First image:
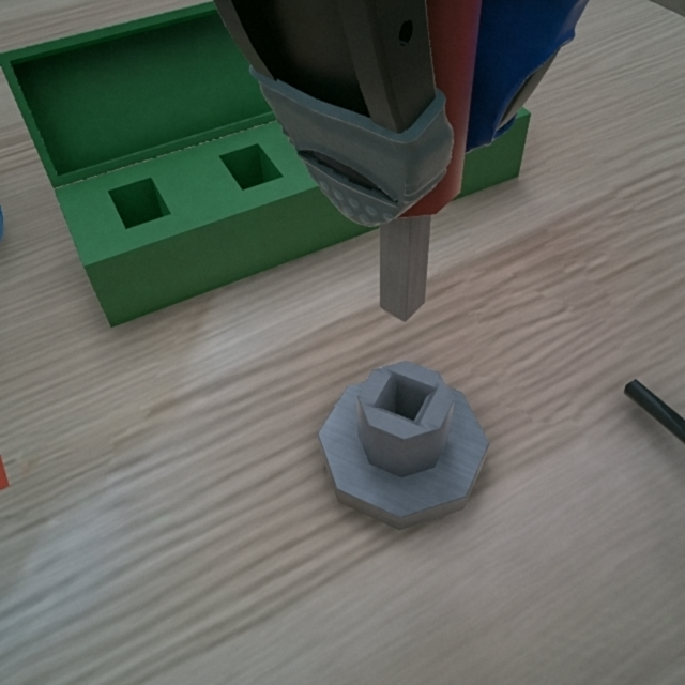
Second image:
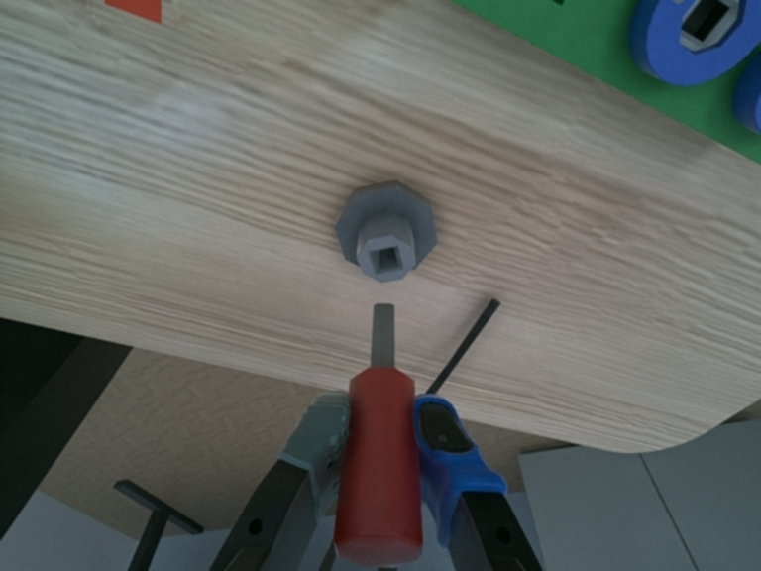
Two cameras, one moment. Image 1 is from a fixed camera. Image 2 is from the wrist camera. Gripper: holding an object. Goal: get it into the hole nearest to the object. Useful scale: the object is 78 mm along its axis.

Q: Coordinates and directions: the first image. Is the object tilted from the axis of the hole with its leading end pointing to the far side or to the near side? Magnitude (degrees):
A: 0°
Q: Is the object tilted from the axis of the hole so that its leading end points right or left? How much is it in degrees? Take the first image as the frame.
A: right, 1°
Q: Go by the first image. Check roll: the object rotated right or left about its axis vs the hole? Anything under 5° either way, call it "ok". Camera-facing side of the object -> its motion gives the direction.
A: left
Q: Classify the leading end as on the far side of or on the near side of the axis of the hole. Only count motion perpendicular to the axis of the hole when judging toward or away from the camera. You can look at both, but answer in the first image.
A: far side
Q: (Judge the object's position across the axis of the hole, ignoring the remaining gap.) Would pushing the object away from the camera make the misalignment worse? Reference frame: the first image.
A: Yes
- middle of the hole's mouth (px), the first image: [405, 397]
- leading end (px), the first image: [402, 309]
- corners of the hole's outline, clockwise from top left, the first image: [394, 373], [434, 389], [417, 423], [375, 406]
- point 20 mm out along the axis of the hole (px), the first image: [408, 350]
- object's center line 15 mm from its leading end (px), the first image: [403, 261]
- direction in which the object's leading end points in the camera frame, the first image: [0.04, 0.64, 0.76]
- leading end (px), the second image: [384, 309]
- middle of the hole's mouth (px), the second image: [386, 260]
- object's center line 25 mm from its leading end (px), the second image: [382, 362]
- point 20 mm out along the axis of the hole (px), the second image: [385, 290]
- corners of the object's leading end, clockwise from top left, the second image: [374, 301], [394, 301], [393, 316], [374, 316]
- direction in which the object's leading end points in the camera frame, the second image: [0.02, -0.63, 0.78]
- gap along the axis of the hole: 33.4 mm
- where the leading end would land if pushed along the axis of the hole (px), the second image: [385, 256]
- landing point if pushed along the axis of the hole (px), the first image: [397, 394]
